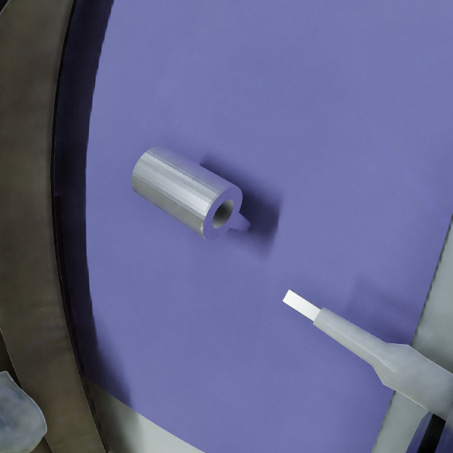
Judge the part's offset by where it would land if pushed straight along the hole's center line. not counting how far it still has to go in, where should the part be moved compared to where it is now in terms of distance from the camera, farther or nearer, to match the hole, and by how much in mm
farther, 6.7 mm
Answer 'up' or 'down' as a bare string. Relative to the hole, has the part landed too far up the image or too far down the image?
down
